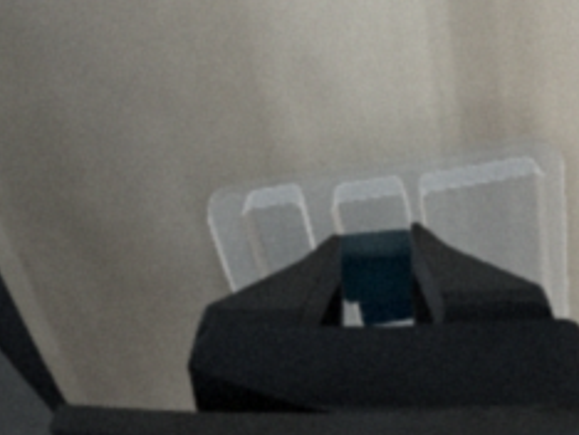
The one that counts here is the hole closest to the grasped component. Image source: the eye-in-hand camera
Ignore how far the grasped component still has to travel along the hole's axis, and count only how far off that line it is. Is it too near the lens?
No
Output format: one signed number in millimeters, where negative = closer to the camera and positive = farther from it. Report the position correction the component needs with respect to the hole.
-2.3
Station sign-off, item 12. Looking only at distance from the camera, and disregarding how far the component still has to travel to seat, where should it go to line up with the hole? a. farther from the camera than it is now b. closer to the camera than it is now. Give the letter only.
b
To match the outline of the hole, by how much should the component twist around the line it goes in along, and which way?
Anticlockwise, 6°.
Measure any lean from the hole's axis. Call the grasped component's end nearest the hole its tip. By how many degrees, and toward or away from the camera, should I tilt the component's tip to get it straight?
9 degrees, away from the camera.
